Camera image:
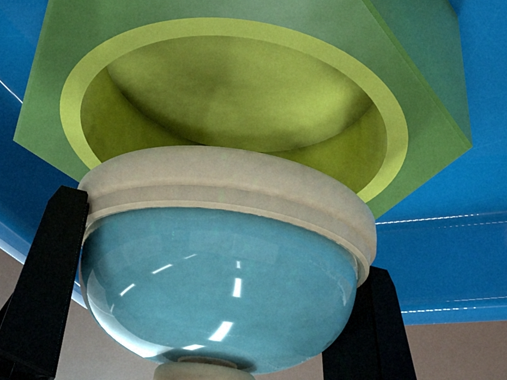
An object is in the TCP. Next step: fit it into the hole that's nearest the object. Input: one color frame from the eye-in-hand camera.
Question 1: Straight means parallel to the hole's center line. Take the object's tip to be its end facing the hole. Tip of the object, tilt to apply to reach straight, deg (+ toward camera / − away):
-6°

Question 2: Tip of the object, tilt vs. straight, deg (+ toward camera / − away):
6°

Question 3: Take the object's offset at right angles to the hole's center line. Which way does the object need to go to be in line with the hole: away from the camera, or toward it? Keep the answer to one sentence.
It needs to go toward the camera.

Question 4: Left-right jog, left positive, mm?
1 mm
